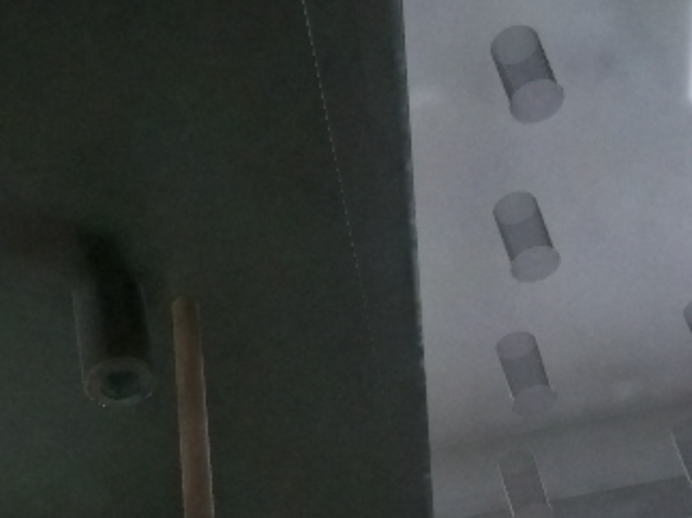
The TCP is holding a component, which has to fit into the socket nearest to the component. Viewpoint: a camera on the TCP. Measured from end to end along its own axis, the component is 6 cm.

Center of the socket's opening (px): (120, 385)
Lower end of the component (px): (185, 304)
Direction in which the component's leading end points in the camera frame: [-0.04, -0.73, 0.68]

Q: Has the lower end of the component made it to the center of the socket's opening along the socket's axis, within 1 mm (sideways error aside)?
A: No
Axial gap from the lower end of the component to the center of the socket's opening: 9.8 mm
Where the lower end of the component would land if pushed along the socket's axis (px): (172, 233)
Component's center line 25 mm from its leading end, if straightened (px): (222, 509)

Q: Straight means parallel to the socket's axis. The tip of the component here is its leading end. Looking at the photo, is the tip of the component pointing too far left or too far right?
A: It's pointing too far right.

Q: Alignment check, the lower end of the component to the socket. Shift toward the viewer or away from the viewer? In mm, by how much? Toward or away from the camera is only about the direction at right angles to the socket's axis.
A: Away, 20.8 mm

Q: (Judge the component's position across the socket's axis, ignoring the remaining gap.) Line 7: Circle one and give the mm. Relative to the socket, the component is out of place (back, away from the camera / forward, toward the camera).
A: Forward, toward the camera, 20.8 mm

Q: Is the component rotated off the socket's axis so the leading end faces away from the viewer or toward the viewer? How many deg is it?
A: Away, 3°

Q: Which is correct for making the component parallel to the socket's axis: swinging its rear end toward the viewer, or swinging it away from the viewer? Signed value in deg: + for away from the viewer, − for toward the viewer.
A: 3

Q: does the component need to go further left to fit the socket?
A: yes

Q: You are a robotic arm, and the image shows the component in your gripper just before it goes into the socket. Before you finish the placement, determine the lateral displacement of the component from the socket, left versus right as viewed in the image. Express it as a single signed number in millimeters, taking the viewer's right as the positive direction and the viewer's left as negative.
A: +7.7 mm
